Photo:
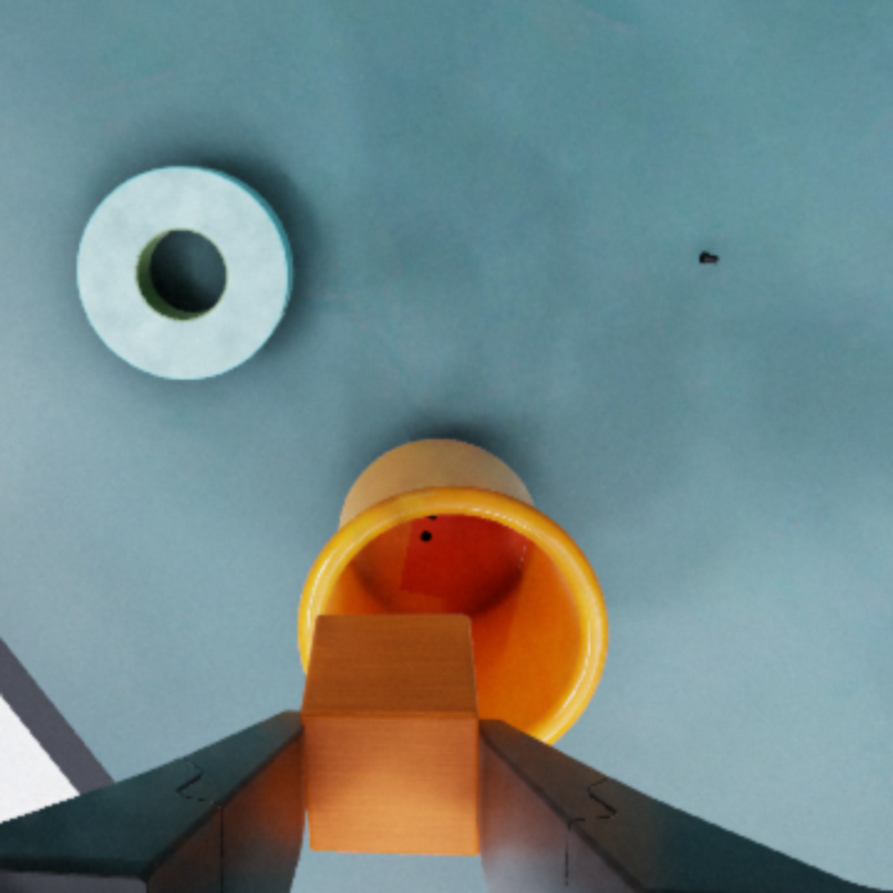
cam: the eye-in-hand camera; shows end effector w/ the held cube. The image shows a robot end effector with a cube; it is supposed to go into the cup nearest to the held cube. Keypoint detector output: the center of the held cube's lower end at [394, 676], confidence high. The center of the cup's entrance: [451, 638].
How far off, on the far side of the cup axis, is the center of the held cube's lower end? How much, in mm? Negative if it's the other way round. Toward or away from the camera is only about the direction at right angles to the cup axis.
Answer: -5

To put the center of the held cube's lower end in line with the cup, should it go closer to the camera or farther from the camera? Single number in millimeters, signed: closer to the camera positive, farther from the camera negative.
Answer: -5

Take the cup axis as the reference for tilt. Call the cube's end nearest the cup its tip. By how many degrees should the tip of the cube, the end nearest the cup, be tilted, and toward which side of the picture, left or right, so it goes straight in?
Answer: 2° to the left

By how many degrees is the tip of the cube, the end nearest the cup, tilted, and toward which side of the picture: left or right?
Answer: 2° to the right

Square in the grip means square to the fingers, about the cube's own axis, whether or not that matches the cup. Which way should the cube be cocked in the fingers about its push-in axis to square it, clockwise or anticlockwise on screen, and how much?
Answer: clockwise, 3°

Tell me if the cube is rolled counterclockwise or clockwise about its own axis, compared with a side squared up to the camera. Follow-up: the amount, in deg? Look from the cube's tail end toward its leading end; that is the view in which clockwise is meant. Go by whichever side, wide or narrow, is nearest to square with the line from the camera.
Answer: Counterclockwise, 4°

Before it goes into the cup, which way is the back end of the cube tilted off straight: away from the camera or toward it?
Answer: The back end is tilted 8° away from the camera.

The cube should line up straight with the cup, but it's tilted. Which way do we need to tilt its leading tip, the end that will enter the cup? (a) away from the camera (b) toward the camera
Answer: a
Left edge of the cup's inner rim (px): [320, 644]
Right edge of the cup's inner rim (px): [586, 632]
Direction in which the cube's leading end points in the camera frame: [0.09, -0.30, 0.95]
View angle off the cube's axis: 37°
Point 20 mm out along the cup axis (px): [459, 694]
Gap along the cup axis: 23 mm
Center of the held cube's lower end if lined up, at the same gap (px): [460, 702]
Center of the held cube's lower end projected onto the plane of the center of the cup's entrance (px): [394, 615]
